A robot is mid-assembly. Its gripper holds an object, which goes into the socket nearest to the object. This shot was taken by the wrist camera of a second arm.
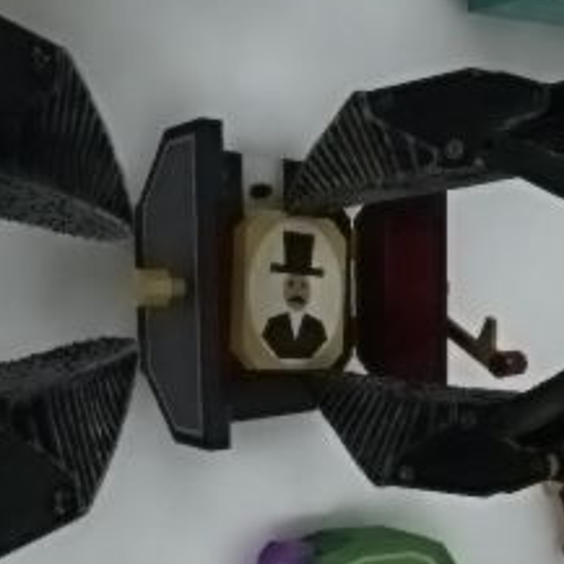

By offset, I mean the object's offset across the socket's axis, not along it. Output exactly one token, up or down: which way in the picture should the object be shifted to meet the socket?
down

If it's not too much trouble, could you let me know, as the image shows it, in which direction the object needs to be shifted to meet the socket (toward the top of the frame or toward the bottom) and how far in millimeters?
Toward the bottom of the frame, 2.4 mm

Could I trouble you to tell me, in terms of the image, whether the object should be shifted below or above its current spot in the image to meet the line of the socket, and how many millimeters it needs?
Below, 2.4 mm

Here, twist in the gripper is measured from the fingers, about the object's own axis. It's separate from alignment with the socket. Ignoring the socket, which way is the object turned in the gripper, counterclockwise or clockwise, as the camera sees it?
It's turned clockwise in the gripper.

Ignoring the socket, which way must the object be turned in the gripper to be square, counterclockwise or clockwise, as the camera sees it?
It must be turned counterclockwise in the gripper.

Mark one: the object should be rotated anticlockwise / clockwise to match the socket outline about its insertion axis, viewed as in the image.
anticlockwise

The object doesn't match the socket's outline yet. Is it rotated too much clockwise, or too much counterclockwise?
It's rotated too much clockwise.

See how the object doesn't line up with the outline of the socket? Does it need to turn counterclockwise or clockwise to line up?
counterclockwise

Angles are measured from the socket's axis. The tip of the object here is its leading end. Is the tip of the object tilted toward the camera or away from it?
away

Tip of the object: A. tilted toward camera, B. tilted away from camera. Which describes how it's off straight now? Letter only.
B
